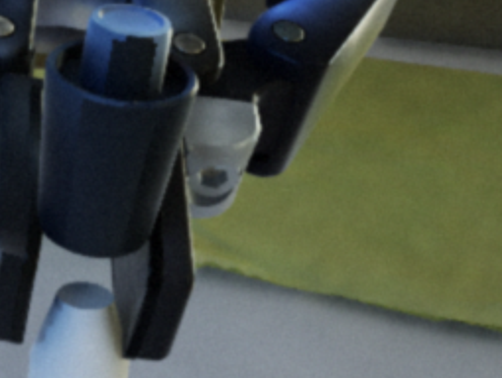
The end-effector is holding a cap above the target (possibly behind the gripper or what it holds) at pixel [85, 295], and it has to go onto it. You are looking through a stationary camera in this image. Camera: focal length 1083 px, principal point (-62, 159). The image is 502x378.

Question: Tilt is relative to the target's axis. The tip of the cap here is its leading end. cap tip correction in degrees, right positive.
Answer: 4
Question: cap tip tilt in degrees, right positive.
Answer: -4
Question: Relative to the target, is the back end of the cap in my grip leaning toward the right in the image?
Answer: Yes
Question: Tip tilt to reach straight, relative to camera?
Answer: 8° toward the camera.
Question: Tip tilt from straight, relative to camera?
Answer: 8° away from the camera.
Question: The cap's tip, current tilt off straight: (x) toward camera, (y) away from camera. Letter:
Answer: y
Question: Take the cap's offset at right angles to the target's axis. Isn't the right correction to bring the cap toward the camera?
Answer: No
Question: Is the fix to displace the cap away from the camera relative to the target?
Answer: Yes
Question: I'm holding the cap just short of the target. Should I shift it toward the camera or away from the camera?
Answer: I should shift it away from the camera.
